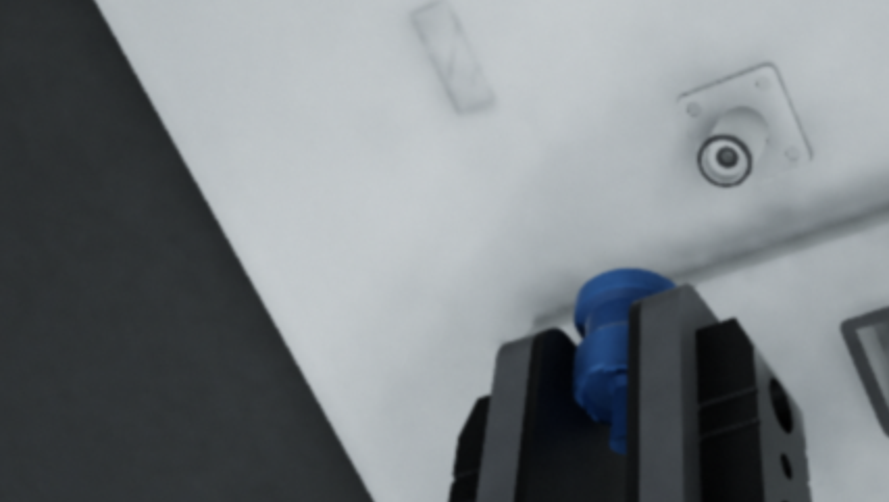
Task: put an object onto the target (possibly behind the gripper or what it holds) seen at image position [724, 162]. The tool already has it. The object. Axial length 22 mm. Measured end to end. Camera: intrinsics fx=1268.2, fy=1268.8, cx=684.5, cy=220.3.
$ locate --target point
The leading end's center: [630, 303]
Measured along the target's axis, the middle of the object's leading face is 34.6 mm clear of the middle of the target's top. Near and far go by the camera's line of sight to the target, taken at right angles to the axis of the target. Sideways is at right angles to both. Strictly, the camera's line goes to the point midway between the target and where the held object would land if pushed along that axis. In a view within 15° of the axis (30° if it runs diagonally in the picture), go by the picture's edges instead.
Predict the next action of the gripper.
Tilt the object's tail end 21° left and 15° towards the camera, pivoting on its leading end. Shift the object 0.7 mm right and 9.4 mm towards the camera. Then push it straight on.
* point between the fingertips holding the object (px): [628, 401]
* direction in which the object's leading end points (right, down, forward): [0.01, -0.70, 0.71]
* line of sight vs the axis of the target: 22°
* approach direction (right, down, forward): [0.23, -0.37, 0.90]
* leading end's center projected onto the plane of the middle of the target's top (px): [690, 207]
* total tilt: 26°
